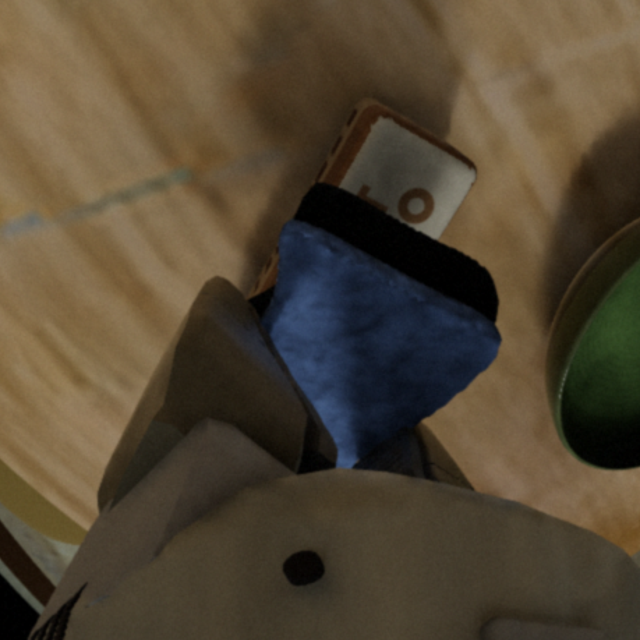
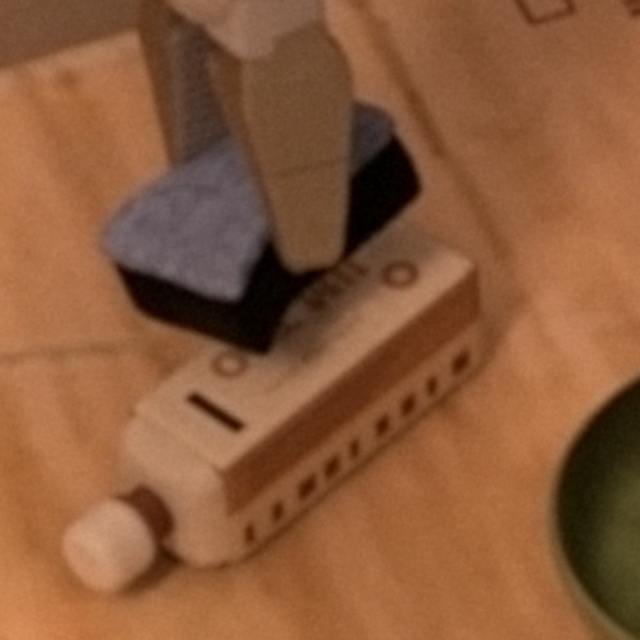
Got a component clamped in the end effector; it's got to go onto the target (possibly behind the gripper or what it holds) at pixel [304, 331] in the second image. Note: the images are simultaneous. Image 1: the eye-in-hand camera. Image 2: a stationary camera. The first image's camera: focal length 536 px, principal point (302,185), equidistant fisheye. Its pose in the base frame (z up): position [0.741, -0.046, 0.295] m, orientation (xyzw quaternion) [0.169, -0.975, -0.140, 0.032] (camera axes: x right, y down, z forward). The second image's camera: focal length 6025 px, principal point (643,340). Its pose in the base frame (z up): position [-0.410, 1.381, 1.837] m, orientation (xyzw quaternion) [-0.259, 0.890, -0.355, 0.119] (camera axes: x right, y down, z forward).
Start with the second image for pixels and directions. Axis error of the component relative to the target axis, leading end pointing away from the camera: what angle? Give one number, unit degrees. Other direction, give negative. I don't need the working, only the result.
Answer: -3
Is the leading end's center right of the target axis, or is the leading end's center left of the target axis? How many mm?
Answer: 6.8 mm left
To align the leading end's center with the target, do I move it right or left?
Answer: Right
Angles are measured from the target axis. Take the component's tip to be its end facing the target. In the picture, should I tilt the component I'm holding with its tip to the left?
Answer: Yes
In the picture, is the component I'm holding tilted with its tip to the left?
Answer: No
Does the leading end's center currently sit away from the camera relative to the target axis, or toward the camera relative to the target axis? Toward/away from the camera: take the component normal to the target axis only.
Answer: Away
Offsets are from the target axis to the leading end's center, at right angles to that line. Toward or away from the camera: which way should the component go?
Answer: Toward the camera
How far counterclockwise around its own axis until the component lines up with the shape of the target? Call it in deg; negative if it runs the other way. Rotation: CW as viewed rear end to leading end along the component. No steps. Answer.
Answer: -1
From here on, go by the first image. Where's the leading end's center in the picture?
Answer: (332,324)
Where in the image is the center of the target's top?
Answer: (346,287)
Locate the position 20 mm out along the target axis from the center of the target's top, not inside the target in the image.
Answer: (350,308)
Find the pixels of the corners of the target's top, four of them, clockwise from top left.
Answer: (381,119), (478,174), (315,415), (228,380)
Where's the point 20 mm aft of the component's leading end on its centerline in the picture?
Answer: (320,355)
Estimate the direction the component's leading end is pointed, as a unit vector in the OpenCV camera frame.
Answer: [0.26, -0.33, 0.91]
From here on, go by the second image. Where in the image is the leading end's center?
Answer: (279,250)
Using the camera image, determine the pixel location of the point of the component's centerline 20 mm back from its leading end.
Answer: (262,216)
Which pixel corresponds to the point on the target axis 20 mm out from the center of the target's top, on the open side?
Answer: (301,297)
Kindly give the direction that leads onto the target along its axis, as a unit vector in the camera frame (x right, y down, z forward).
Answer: [0.03, 0.69, 0.72]
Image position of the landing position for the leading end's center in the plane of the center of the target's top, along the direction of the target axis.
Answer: (287,320)
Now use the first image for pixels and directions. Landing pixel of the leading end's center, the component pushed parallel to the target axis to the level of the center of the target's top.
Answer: (326,278)
